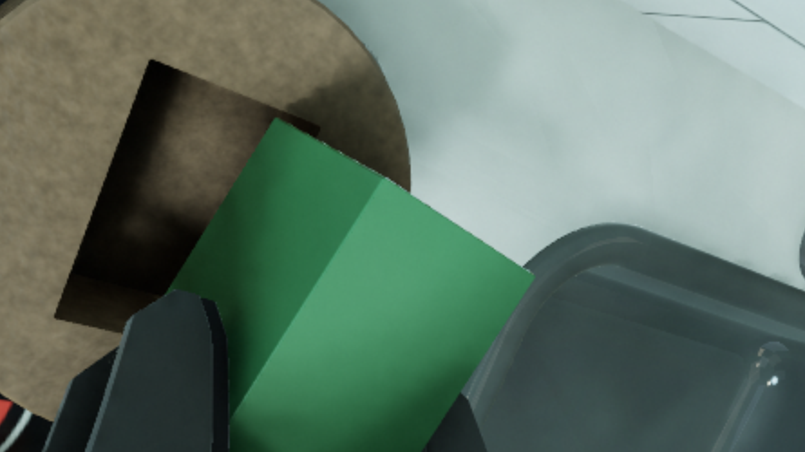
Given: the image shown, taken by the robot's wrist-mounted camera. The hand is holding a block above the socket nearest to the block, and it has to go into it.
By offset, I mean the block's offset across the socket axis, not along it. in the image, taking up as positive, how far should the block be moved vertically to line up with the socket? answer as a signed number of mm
+7.8 mm

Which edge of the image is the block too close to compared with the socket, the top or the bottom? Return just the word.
bottom

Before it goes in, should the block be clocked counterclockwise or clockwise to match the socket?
counterclockwise

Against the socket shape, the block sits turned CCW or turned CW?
CW

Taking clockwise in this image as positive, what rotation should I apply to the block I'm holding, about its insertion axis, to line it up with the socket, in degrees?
-11°

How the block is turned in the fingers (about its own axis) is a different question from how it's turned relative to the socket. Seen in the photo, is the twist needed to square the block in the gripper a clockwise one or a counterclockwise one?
It's a counterclockwise twist.

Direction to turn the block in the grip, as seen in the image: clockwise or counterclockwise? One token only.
counterclockwise

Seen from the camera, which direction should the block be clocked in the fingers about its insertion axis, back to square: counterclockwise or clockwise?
counterclockwise

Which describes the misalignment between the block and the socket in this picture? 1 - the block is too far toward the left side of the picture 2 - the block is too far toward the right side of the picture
2
